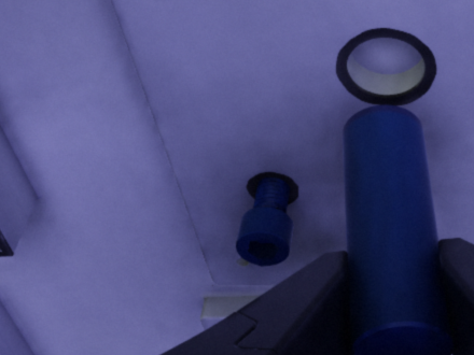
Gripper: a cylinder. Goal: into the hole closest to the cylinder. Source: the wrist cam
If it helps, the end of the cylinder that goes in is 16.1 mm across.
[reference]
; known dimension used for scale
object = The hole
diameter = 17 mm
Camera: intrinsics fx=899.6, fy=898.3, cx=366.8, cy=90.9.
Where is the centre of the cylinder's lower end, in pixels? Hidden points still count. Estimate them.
x=382, y=133

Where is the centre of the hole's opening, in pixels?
x=385, y=68

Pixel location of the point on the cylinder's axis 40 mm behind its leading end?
x=397, y=302

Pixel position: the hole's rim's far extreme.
x=383, y=97

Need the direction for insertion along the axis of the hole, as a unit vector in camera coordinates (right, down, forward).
[0.05, -0.66, 0.75]

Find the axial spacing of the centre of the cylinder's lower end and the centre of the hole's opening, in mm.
22 mm

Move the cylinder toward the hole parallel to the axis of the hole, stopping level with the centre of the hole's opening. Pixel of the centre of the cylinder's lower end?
x=386, y=60

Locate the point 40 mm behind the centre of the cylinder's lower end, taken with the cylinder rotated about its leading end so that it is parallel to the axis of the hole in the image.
x=372, y=302

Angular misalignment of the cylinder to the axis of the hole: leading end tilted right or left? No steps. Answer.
left

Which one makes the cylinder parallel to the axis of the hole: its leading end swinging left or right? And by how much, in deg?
right, 6°

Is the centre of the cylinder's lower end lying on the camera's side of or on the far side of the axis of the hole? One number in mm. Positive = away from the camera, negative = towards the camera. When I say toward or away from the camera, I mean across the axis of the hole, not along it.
-2

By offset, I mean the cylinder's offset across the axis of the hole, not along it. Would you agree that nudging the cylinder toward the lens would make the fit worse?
Yes
